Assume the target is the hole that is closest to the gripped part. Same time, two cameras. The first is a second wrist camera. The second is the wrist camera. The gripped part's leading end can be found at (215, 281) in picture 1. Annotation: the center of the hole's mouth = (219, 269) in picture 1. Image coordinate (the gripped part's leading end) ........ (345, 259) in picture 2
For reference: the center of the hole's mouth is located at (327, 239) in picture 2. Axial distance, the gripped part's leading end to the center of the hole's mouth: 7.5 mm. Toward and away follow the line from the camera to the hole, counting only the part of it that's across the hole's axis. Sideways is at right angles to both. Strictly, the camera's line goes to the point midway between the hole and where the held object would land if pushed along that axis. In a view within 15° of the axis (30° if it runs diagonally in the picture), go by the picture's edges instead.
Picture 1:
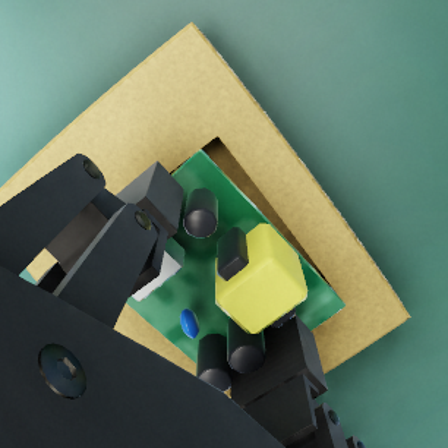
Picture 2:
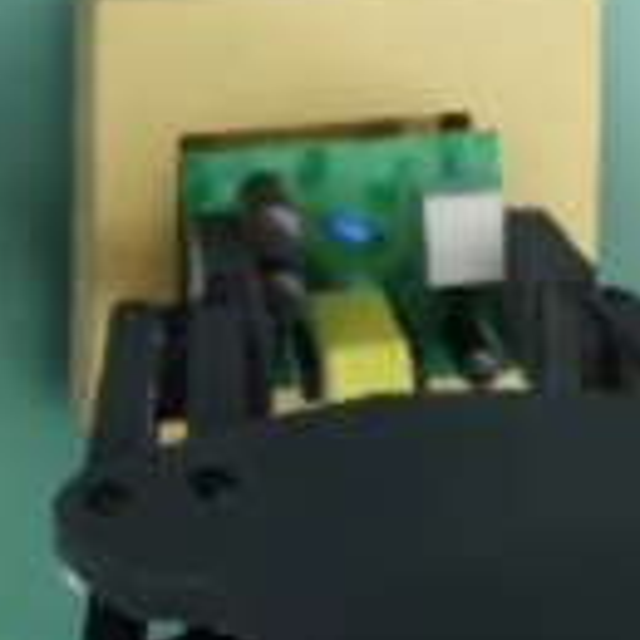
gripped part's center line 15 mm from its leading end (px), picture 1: (214, 320)
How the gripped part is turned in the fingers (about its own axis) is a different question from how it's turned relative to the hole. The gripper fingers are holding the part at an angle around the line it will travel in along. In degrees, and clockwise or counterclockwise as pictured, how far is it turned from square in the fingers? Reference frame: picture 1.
3 degrees, counterclockwise
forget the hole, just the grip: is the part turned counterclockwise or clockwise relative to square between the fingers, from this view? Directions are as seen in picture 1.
counterclockwise
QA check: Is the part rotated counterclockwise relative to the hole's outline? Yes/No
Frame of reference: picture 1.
Yes
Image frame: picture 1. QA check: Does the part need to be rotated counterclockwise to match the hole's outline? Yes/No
No
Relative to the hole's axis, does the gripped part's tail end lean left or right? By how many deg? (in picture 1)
right, 8°
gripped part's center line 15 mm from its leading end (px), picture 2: (368, 307)
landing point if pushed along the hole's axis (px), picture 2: (326, 236)
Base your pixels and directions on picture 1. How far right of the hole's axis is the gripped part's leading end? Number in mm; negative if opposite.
0
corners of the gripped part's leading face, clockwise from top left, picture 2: (179, 150), (496, 128), (511, 368), (193, 392)
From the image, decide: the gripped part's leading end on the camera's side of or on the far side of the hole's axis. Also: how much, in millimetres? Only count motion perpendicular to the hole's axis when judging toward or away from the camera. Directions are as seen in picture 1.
far side, 1 mm
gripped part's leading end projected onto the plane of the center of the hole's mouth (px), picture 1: (218, 270)
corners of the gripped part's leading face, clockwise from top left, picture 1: (79, 257), (200, 148), (345, 302), (226, 385)
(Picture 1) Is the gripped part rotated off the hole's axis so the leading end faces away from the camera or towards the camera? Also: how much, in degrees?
towards, 9°
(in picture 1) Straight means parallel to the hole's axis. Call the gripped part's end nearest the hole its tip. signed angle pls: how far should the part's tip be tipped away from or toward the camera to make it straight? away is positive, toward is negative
+9°
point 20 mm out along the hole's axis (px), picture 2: (382, 305)
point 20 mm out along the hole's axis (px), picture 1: (210, 301)
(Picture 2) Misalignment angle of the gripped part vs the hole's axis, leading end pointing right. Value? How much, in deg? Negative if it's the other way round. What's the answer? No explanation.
7
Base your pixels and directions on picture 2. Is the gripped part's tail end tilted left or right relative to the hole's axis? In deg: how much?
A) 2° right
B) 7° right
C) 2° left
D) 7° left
D
